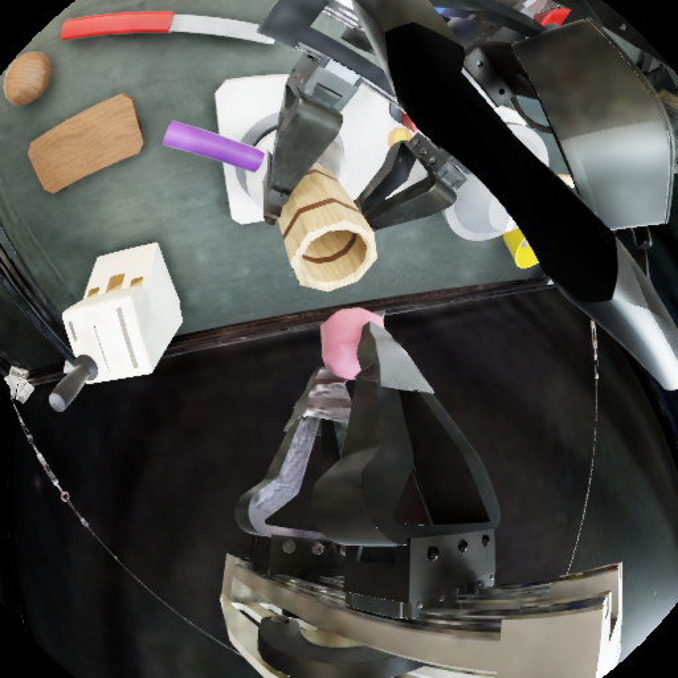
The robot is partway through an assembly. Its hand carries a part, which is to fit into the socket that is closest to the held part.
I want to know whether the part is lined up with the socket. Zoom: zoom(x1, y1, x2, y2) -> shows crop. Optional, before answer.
zoom(230, 140, 480, 390)
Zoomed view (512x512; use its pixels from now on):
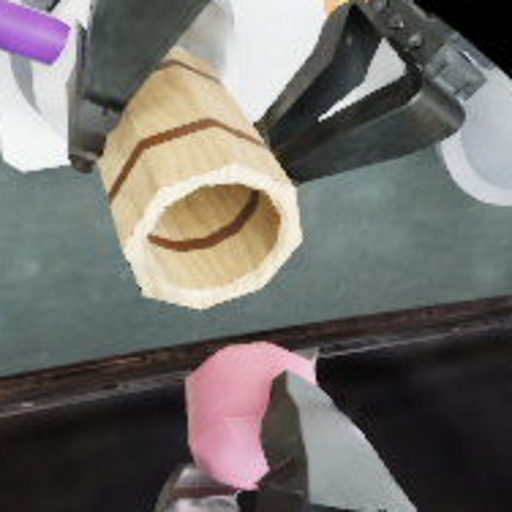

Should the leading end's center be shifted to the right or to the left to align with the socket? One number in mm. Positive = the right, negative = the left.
+4

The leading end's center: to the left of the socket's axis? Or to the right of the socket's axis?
Left

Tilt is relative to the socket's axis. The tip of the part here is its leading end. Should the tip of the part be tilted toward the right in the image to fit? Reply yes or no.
no

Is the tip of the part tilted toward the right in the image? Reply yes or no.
yes

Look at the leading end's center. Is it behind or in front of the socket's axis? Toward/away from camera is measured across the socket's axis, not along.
Behind

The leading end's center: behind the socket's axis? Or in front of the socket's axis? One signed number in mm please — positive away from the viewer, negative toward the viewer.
+11
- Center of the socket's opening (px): (217, 244)
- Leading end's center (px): (248, 369)
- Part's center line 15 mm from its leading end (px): (255, 426)
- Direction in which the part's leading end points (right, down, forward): [-0.07, -0.83, 0.55]
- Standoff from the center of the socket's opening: 29 mm
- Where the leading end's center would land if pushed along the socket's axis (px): (212, 280)
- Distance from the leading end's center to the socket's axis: 12 mm
